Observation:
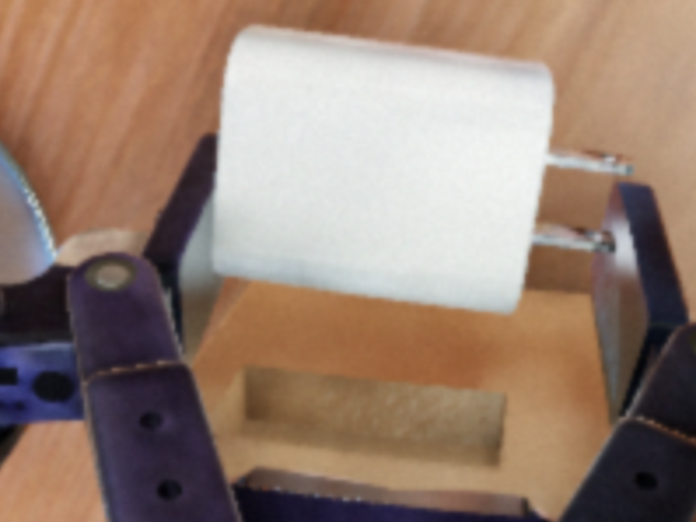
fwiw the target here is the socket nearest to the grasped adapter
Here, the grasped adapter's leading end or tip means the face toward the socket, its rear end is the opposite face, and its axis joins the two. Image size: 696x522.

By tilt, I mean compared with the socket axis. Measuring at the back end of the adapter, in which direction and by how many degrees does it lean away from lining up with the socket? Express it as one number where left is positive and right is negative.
-5.2°
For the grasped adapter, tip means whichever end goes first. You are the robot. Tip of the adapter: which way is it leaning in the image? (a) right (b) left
b
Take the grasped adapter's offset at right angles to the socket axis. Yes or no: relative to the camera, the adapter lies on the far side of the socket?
Yes
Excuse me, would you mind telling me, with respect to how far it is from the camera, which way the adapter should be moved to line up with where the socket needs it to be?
Nearer the camera
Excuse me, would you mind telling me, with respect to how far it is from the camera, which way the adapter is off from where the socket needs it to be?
Too far from the camera
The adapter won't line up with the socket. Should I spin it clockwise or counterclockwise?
Spin it 6.1° clockwise.
